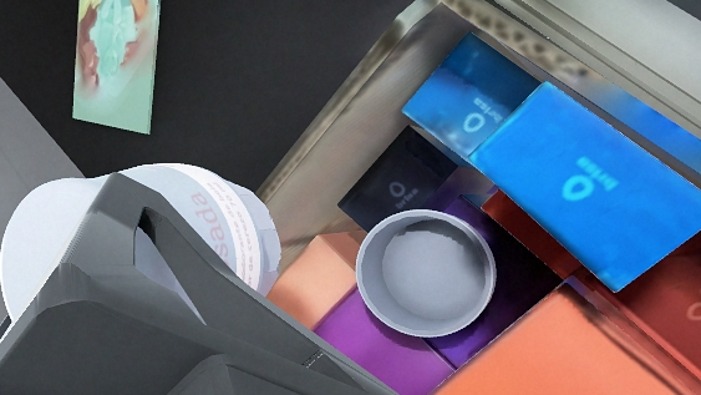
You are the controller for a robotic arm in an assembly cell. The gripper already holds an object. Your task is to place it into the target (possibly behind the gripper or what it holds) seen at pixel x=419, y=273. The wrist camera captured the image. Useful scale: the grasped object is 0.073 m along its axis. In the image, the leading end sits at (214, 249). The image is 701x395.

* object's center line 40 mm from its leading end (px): (141, 262)
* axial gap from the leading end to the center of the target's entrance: 108 mm
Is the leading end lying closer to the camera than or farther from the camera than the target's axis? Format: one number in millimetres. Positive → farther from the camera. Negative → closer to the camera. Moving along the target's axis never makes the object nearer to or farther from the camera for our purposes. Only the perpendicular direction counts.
29
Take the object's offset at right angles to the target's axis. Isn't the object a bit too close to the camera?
No
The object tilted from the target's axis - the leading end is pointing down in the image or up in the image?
up
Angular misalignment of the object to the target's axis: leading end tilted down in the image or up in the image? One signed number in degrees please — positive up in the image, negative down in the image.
2
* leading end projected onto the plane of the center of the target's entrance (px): (340, 234)
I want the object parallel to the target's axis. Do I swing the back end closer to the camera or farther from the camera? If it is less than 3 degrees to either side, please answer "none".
none
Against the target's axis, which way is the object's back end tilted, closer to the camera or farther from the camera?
closer
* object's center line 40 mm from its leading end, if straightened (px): (137, 259)
